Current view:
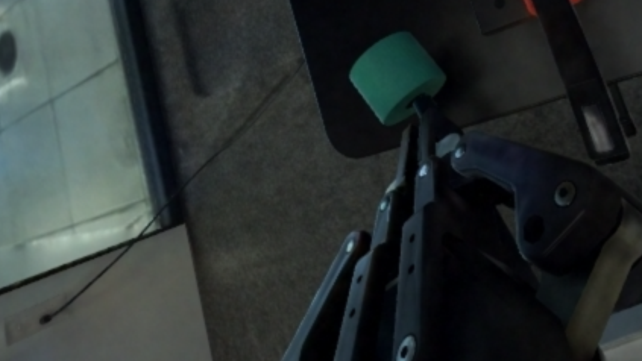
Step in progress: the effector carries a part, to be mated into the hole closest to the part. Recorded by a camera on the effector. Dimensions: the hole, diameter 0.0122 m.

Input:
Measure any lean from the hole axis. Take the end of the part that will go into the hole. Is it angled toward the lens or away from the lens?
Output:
Away from the lens

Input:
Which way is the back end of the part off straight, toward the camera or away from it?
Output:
Toward the camera, by 14.5°.

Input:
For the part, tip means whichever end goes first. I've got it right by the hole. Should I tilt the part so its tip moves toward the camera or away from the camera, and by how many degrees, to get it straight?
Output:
Tip toward the camera, 14.5°

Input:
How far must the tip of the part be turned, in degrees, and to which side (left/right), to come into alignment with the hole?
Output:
8.0 degrees, left

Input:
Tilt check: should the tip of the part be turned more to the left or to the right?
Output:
left

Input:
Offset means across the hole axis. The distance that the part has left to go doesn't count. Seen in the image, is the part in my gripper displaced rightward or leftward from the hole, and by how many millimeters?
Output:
Rightward, 2 mm

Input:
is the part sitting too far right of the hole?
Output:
yes

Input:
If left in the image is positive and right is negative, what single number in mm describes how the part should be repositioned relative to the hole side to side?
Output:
+2 mm
